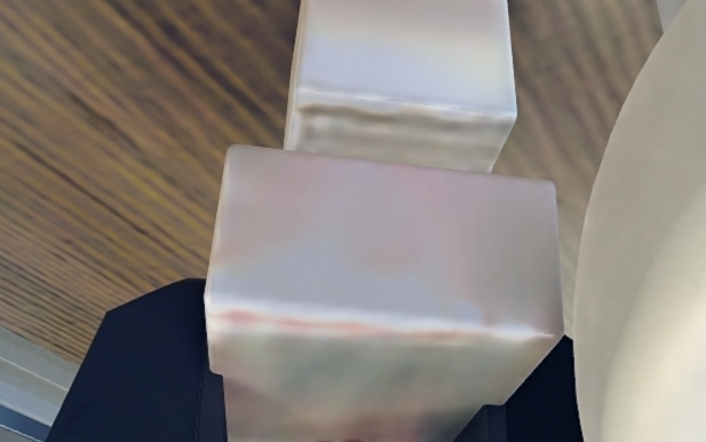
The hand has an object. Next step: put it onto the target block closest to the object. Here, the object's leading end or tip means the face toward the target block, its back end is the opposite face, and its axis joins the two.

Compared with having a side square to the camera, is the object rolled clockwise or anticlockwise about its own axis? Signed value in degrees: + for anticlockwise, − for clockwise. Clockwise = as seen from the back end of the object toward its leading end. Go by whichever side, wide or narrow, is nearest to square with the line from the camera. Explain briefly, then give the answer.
Across its leading end, its midline runs from x=229, y=285 to x=476, y=311
Square to the camera, that would run from x=230, y=290 to x=478, y=306
So it's rolled about 5° clockwise
=> -5

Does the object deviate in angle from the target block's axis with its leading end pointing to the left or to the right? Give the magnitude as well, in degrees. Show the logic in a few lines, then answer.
Leading end at x=354, y=298
10 mm back along its center line: x=349, y=381
If it were straight, that would be at x=350, y=379
The difference has a component of 2.0 px to the left
At about 9.11 px/mm, that's 2.0 / 9.11 = 0.2 mm
Its back end leans asin(0.2 / 10) = 1° that way, so its leading end points to the right
=> Right, 1 degree

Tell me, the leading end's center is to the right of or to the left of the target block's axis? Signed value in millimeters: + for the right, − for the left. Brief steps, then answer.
Leading end at x=354, y=298, target block at x=387, y=170
Gap along the axis ≈ 24.2 mm
Pushed straight on, it lands at x=361, y=135
Its miss has a component of 27.2 px to the left
Scale that way ≈ 7.46 px/mm
Offset = 27.2 / 7.46 = 3.6 mm
=> -3.6

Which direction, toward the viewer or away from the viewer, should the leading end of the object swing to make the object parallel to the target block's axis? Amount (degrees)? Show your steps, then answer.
Leading end at x=354, y=298
10 mm back along its center line: x=349, y=381
If it were straight, that would be at x=350, y=379
The difference has a component of 2.7 px away from the viewer
At about 3.69 px/mm, that's 2.7 / 3.69 = 0.7 mm
Its back end leans asin(0.7 / 10) = 4° that way, so its leading end points toward the viewer
=> Away, 4 degrees

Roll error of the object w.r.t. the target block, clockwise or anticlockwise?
Anticlockwise

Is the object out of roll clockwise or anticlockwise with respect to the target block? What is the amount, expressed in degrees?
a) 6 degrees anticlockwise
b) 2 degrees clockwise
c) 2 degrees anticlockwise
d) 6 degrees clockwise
c

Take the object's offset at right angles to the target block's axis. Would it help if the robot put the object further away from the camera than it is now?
Yes

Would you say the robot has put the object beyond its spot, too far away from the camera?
No
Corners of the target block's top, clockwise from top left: x=293, y=86, x=520, y=116, x=462, y=237, x=275, y=215
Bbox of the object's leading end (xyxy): [227, 139, 557, 391]
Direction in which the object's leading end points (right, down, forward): [0.06, -0.87, 0.48]
